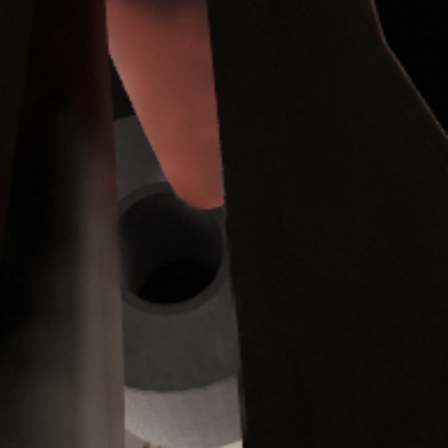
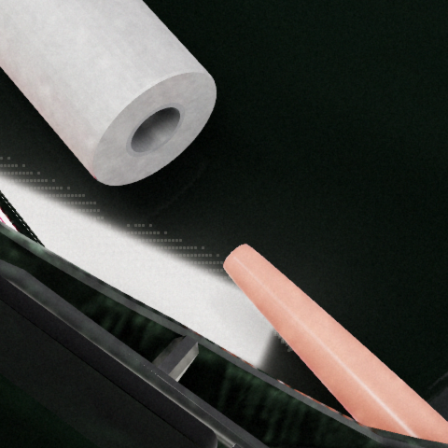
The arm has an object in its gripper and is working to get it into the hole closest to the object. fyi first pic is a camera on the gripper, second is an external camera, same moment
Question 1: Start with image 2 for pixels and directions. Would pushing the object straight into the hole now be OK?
Not yet. Tilt the object's tail end 4 degrees left and 4 degrees closer to the camera, pivoting on its leading end. Move the object 4 mm right and 3 mm closer to the camera. Then slide it straight in.
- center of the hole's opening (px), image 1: (166, 247)
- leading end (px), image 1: (207, 178)
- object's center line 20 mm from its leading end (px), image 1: (192, 96)
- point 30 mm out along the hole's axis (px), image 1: (146, 179)
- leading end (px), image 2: (231, 252)
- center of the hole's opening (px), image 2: (155, 130)
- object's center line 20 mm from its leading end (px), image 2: (306, 327)
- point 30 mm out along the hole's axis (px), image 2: (253, 241)
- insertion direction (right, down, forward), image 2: [-0.62, -0.70, 0.35]
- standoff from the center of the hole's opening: 28 mm
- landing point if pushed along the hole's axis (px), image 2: (143, 150)
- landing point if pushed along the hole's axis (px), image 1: (218, 241)
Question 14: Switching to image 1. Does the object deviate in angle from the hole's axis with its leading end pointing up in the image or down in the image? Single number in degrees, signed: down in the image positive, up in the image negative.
5
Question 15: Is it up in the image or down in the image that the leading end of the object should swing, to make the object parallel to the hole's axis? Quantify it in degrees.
5 degrees up
